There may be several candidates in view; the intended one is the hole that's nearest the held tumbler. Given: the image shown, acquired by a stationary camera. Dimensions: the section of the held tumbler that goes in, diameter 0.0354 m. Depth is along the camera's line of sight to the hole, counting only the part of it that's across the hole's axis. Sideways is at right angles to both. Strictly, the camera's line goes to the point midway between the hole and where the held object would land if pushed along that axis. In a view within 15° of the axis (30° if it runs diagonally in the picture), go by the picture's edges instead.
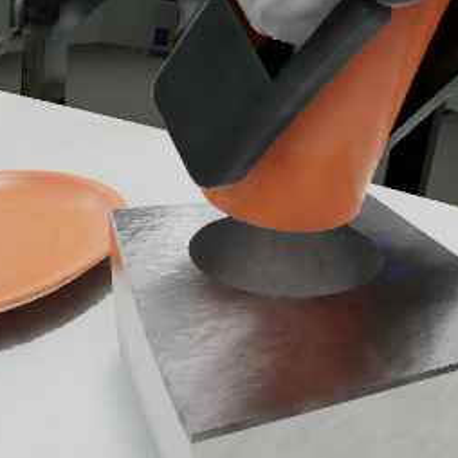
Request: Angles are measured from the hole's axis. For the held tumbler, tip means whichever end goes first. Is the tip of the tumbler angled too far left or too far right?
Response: Too far left
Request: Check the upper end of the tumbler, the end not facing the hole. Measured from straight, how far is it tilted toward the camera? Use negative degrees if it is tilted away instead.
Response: 4°
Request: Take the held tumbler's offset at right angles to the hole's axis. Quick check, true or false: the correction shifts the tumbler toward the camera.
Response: True
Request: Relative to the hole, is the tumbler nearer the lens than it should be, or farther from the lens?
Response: Farther
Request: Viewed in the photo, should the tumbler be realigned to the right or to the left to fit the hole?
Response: Right
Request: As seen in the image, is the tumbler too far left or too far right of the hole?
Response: Too far left
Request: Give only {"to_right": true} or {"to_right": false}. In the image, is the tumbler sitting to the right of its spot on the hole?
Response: {"to_right": false}
